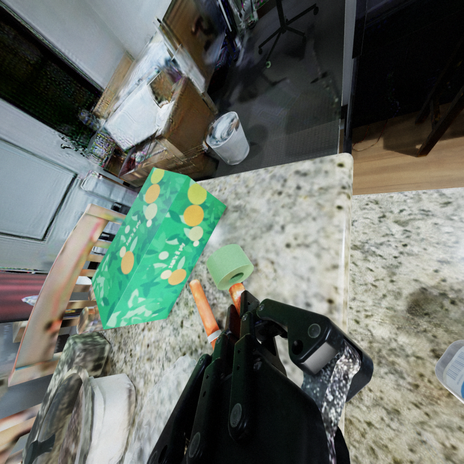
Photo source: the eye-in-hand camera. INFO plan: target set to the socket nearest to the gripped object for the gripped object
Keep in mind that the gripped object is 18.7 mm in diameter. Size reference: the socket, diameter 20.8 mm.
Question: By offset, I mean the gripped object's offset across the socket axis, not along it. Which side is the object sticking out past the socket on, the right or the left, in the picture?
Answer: left
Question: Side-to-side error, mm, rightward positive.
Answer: -6 mm
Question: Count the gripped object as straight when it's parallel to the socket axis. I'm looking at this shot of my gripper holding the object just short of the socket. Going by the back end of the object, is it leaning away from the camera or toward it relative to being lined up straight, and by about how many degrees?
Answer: Toward the camera, 14°
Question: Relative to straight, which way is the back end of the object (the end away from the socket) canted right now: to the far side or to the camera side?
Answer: Camera side
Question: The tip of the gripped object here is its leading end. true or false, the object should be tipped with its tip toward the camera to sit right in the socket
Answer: true
